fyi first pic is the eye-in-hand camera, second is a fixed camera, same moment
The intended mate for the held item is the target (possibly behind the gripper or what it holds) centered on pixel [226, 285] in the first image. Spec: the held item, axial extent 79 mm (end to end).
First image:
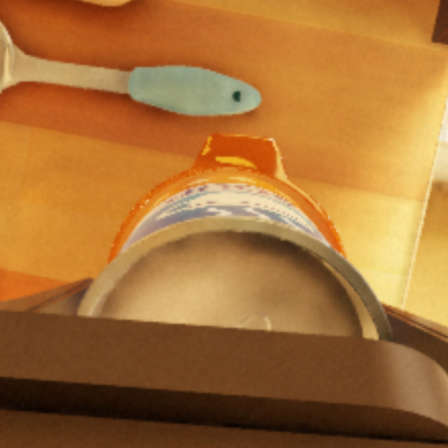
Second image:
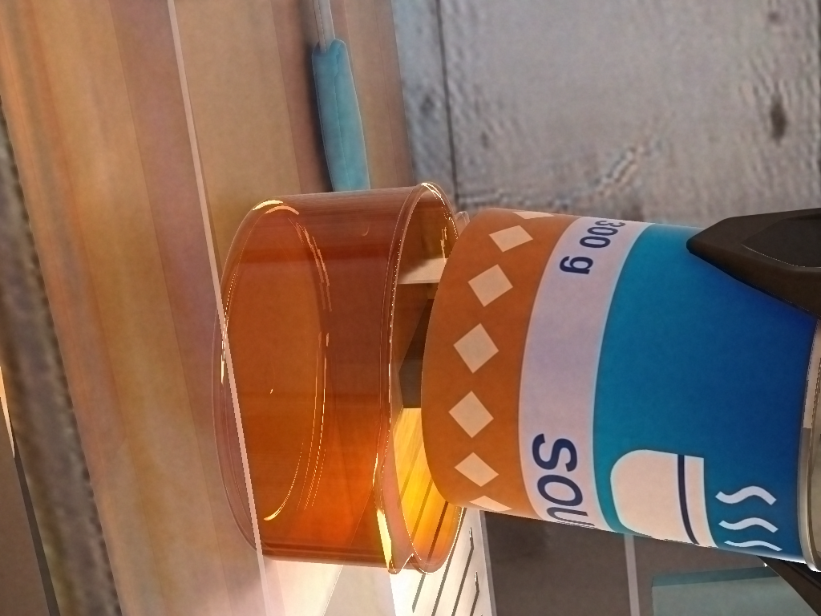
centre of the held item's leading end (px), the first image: (224, 272)
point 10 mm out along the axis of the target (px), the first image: (227, 288)
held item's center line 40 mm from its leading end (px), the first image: (225, 313)
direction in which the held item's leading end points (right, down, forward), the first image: [0.04, -0.27, 0.96]
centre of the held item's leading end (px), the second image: (479, 356)
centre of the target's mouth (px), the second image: (435, 377)
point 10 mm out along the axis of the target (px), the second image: (481, 377)
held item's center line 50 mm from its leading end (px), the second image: (704, 386)
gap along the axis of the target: 8.9 mm
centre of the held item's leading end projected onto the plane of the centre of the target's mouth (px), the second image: (439, 357)
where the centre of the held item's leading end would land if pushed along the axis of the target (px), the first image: (223, 270)
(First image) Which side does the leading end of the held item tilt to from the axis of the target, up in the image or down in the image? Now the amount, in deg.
up, 12°
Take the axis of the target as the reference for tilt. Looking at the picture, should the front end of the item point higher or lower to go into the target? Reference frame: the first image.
lower
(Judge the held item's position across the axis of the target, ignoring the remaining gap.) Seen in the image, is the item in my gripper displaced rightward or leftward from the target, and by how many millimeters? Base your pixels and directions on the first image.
Leftward, 1.1 mm
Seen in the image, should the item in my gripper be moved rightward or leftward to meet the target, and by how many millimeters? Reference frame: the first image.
Rightward, 1.1 mm
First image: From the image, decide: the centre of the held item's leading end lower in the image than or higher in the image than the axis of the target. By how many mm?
higher, 5.4 mm
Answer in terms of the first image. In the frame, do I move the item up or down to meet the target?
down
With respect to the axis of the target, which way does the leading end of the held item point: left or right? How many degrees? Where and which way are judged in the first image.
right, 1°
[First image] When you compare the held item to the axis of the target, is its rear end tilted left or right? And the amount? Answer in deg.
left, 1°
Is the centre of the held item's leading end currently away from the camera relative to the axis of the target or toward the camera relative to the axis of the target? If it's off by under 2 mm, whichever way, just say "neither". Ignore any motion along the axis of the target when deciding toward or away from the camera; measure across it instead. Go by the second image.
away
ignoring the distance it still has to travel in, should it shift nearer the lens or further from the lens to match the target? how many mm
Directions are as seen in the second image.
nearer the lens, 3.3 mm
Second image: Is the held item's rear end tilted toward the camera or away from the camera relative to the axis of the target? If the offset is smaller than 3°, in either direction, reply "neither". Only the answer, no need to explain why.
toward
